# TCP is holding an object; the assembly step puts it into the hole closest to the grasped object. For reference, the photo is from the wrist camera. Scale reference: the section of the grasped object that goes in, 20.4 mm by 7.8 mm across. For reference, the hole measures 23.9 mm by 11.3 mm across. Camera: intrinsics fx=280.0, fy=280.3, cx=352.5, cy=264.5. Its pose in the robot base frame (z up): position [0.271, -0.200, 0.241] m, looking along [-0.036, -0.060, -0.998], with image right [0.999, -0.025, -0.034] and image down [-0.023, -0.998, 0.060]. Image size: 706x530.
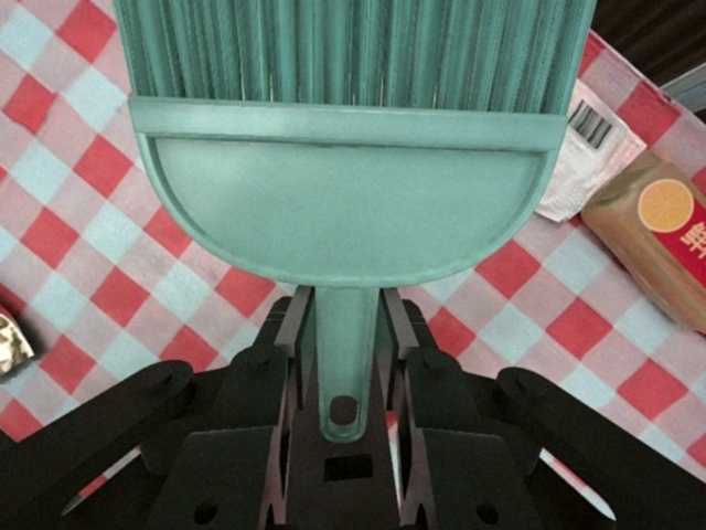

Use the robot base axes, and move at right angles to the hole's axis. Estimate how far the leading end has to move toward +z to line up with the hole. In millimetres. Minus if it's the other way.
-0.6
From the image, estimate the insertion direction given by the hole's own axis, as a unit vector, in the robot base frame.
[0.11, -0.94, -0.31]
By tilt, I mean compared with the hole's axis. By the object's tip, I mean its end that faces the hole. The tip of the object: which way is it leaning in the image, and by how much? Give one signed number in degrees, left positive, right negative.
10°
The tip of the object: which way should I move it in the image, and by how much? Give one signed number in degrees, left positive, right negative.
-10°
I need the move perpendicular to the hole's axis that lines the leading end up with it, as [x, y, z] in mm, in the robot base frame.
[-0.7, 0.1, -0.6]
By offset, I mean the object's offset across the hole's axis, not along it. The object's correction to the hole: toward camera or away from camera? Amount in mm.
Away from camera, 0.8 mm.
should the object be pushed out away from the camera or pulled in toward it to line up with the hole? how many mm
pushed out away from the camera, 0.8 mm
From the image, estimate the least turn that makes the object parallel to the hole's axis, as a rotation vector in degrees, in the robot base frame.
[0, -3, 10]
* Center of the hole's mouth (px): [348, 467]
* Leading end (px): [342, 435]
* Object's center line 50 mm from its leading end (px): [345, 345]
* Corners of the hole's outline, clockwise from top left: [325, 458], [371, 453], [373, 477], [323, 482]
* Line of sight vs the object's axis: 37°
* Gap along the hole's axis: 22.6 mm
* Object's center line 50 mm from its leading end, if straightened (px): [323, 346]
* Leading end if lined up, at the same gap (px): [341, 434]
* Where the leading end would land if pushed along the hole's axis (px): [349, 468]
